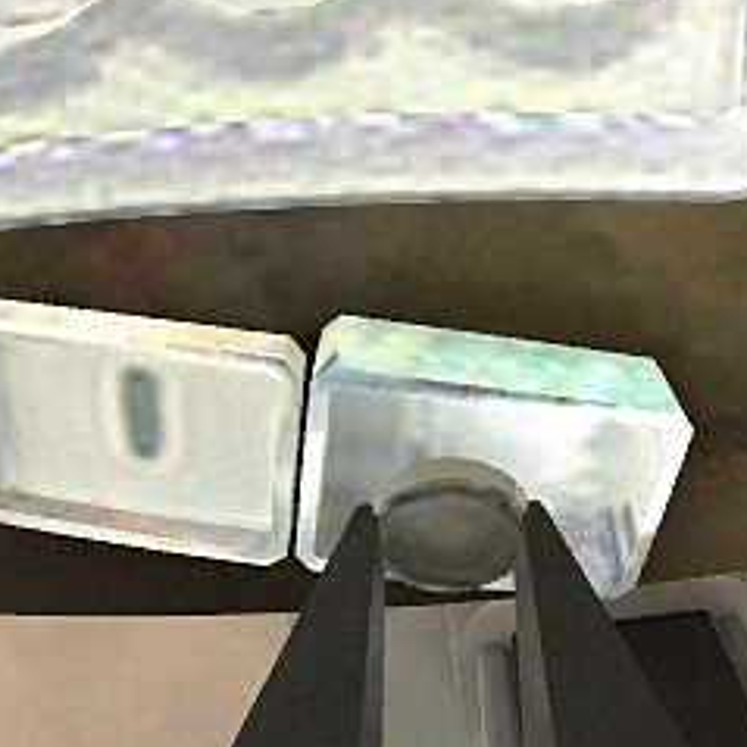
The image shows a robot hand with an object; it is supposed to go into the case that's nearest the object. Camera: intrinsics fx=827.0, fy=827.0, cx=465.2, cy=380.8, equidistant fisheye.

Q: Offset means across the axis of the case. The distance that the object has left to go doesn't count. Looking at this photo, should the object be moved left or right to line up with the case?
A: It should be moved right.
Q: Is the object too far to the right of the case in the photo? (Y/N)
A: N
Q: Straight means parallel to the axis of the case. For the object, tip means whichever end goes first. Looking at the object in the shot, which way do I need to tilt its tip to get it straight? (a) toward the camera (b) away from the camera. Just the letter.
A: b
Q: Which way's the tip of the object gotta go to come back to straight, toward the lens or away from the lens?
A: Away
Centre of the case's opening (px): [488, 496]
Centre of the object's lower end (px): [449, 510]
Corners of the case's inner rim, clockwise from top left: [329, 382], [677, 427], [619, 587], [311, 557]
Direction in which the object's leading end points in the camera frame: [-0.03, -0.59, 0.81]
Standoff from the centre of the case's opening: 1.2 mm
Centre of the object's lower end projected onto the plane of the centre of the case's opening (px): [449, 500]
